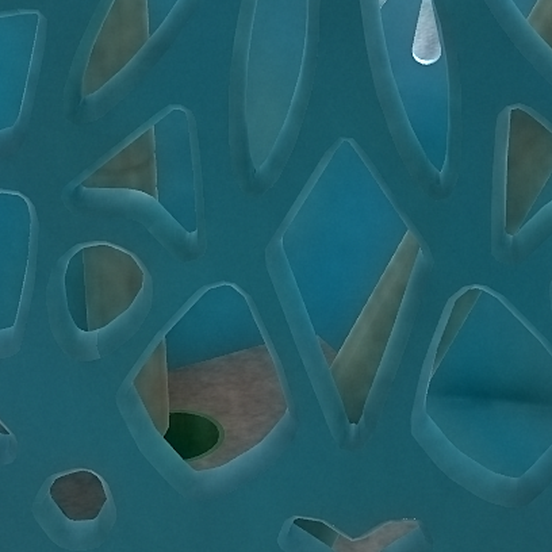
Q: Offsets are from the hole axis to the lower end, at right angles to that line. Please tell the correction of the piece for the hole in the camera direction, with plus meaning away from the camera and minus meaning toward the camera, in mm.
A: +1.6 mm

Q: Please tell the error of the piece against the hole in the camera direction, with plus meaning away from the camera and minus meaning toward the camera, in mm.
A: -1.6 mm

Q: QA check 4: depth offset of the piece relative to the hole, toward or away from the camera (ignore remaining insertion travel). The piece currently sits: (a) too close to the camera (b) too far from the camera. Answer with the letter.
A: a

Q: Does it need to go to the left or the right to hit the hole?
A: right

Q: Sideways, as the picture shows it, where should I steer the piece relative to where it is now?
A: Further right

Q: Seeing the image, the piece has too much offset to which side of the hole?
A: The left
